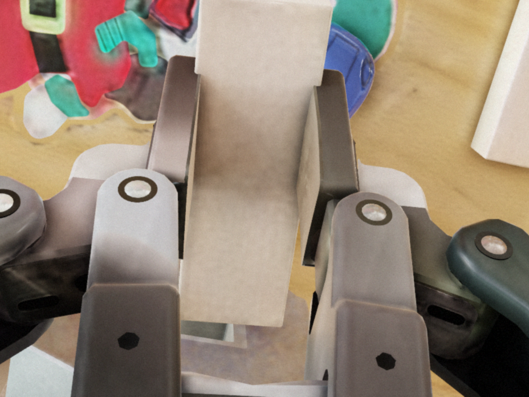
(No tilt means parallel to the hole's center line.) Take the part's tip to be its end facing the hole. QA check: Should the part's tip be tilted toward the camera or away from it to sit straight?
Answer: The tip should be tilted 9° toward the camera.

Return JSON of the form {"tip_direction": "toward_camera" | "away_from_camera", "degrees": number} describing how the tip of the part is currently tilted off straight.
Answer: {"tip_direction": "away_from_camera", "degrees": 9}

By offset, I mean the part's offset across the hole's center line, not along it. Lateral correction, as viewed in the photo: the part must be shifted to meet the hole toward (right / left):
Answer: Left

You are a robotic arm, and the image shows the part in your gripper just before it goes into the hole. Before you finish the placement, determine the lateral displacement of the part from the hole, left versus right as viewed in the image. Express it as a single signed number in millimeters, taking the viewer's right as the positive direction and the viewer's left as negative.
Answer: +11.3 mm

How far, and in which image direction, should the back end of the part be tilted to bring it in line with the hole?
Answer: 6° to the right

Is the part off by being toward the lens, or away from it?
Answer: Toward the lens, 6.7 mm.
